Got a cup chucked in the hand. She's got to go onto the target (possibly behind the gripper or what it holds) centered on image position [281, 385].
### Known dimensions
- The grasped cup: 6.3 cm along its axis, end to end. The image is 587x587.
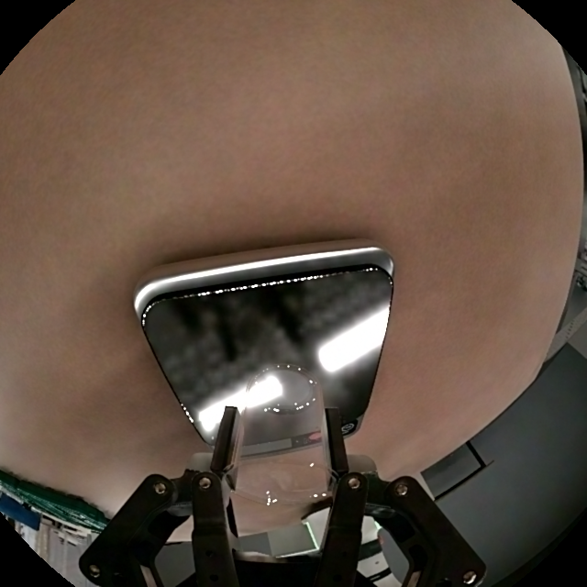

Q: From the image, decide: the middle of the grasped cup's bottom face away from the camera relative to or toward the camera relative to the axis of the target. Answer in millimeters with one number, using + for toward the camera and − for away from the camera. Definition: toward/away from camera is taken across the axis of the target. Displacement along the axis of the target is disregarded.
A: 7
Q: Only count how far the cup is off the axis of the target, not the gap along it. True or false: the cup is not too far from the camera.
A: True
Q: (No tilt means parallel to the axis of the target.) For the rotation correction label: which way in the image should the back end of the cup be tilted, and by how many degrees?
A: Right, 12°
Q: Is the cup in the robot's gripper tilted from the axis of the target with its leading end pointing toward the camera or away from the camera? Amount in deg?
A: Away, 7 deg
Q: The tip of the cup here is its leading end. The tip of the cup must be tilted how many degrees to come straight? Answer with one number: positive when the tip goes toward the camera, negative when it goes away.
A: +7°
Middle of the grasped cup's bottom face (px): (284, 388)
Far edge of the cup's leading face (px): (289, 410)
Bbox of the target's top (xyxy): [130, 262, 398, 450]
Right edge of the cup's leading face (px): (319, 384)
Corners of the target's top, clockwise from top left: (130, 302), (398, 262), (365, 418), (208, 450)
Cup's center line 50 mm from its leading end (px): (280, 463)
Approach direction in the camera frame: [-0.22, -0.47, 0.85]
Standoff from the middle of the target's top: 9 mm
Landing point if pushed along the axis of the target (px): (281, 377)
